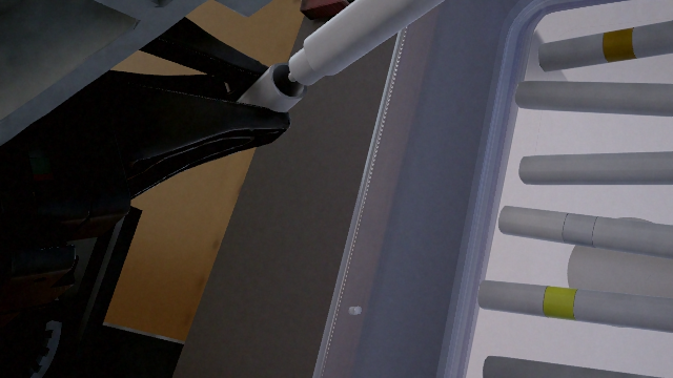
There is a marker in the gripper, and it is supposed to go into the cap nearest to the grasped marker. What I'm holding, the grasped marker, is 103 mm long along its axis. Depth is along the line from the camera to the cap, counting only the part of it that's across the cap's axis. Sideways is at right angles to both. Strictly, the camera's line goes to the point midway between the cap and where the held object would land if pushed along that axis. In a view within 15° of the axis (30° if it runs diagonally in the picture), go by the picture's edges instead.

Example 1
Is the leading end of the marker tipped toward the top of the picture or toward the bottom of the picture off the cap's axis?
Up
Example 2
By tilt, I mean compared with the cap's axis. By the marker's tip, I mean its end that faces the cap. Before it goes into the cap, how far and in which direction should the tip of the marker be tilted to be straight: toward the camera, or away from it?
3° away from the camera
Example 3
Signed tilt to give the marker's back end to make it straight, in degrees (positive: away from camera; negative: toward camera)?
-3°
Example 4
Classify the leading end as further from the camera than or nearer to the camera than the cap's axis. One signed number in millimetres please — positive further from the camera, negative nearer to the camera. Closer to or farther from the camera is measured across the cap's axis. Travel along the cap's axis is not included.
0.4
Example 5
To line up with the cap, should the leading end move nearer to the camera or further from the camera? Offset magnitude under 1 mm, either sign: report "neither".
neither
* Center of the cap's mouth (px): (288, 80)
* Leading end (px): (290, 78)
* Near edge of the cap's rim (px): (278, 89)
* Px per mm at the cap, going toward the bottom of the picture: 3.3
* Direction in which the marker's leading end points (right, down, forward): [-0.63, 0.32, 0.70]
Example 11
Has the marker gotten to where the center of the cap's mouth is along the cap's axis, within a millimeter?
Yes
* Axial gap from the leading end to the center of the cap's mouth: 0.8 mm
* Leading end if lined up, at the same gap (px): (289, 79)
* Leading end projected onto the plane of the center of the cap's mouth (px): (289, 80)
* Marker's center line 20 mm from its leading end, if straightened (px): (325, 46)
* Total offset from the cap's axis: 0.4 mm
